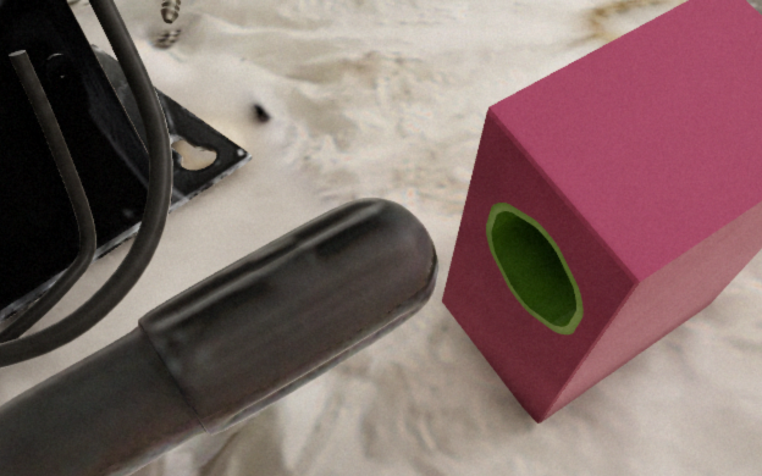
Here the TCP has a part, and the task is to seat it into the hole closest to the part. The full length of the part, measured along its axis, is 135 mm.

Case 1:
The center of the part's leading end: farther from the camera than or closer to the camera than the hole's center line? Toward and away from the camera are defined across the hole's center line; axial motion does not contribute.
closer
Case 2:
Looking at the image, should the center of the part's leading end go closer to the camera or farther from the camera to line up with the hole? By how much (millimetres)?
farther, 8.7 mm
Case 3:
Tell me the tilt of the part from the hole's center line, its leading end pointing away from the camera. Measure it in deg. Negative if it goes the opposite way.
-1
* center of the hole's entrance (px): [532, 269]
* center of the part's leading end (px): [421, 235]
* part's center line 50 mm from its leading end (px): [123, 412]
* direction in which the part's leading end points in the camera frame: [0.81, -0.50, 0.30]
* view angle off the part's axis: 72 degrees
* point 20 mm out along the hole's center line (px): [437, 328]
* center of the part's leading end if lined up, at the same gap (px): [451, 320]
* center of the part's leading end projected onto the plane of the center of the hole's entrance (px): [508, 185]
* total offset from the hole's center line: 16.5 mm
